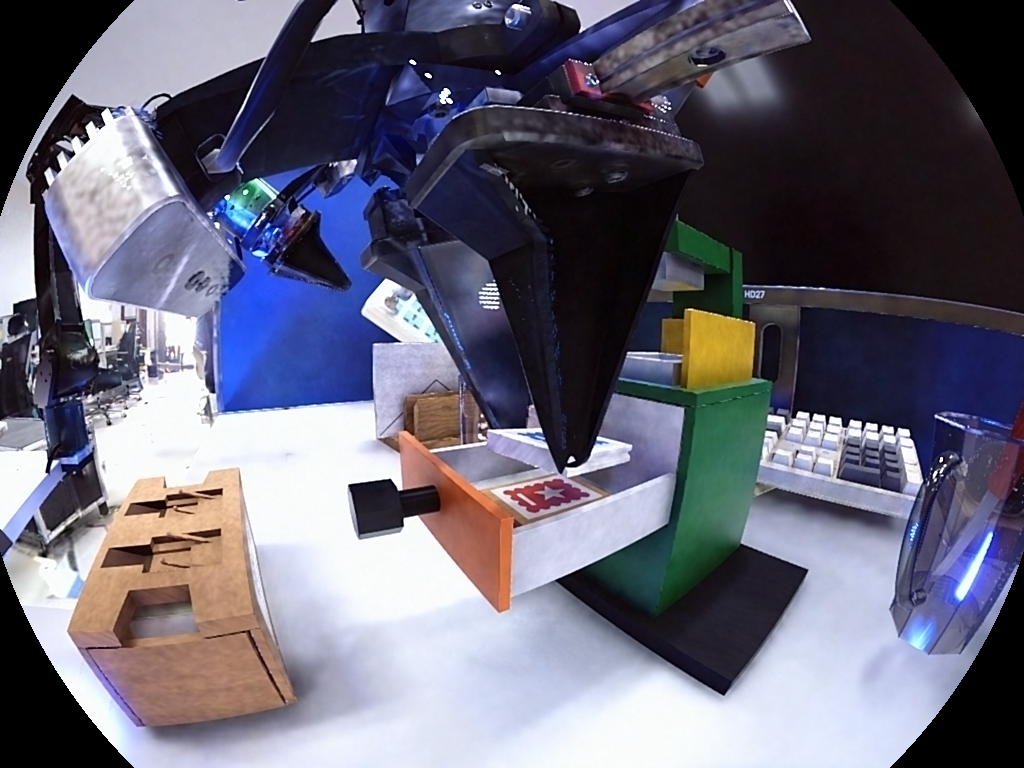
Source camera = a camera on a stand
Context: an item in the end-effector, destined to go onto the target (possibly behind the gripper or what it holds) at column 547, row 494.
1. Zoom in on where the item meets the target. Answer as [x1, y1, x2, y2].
[390, 300, 710, 620]
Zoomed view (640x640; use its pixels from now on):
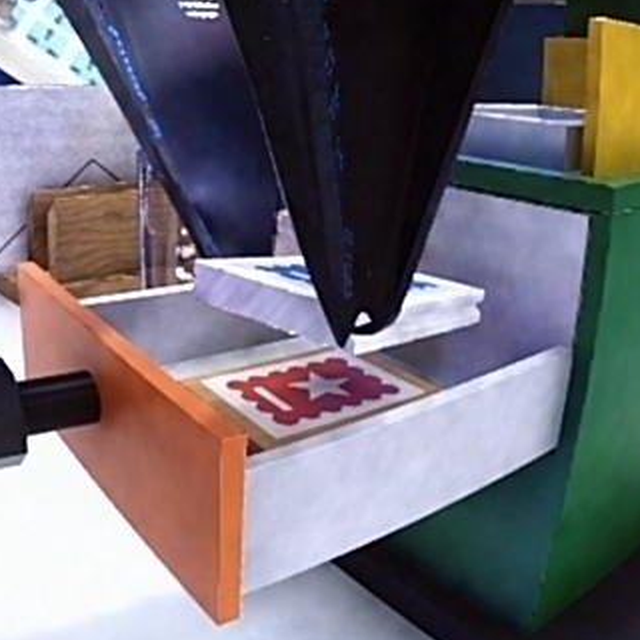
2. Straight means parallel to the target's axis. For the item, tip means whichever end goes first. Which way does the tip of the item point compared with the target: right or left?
Left
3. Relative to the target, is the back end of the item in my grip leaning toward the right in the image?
Yes
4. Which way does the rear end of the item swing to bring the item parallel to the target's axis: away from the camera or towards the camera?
towards
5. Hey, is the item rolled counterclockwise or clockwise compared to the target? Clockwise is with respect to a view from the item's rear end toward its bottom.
counterclockwise
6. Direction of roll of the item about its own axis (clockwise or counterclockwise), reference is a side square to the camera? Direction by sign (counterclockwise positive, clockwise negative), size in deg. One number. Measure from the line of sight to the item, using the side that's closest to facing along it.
-32
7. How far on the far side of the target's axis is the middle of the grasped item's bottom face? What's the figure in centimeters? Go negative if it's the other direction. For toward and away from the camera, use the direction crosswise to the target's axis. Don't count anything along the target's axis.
-1.1
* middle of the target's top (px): (314, 388)
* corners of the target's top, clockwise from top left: (177, 378), (348, 342), (451, 393), (264, 451)
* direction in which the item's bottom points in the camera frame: [-0.15, 0.99, 0.04]
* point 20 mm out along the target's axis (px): (319, 288)
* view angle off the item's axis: 78 degrees
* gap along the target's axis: 1.9 cm
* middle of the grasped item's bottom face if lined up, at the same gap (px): (319, 291)
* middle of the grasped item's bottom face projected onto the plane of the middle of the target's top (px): (336, 416)
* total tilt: 9 degrees
